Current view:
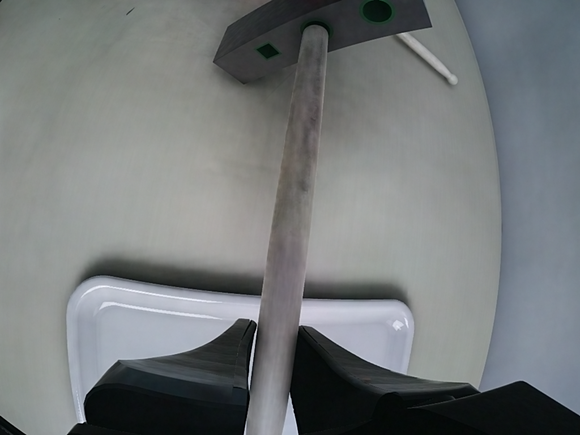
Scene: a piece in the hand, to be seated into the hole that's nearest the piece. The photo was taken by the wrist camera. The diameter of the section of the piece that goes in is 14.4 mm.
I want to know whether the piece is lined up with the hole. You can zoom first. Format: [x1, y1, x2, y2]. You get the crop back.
[260, 0, 360, 100]
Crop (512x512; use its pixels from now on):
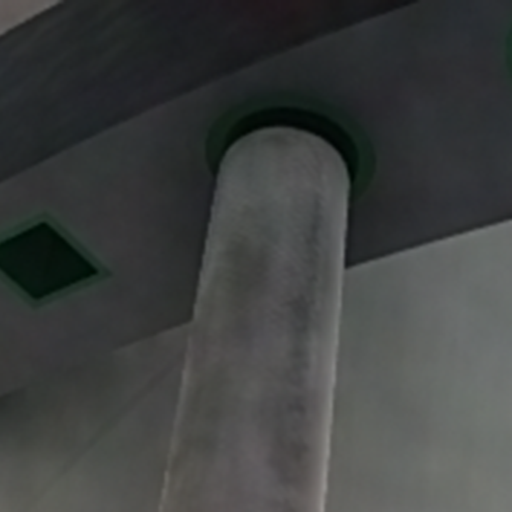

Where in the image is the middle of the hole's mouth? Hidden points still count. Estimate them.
(290, 157)

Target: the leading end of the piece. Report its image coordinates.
(285, 166)

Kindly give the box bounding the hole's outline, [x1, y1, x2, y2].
[221, 107, 358, 205]

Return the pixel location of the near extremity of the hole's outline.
(298, 108)

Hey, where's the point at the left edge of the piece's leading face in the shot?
(224, 158)

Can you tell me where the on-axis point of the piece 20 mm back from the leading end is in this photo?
(272, 272)

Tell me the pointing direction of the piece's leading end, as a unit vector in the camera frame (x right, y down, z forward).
[0.13, -0.96, 0.26]

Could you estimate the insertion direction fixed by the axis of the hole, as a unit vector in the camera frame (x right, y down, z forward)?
[0.15, -0.97, 0.17]

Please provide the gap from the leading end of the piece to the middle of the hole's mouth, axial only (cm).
0.15

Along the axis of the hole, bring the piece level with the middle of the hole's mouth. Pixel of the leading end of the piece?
(286, 159)

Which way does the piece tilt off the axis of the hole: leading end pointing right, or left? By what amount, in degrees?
1 deg left

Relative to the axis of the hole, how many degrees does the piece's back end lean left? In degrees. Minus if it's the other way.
-1

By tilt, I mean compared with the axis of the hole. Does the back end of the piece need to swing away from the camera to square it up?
Yes
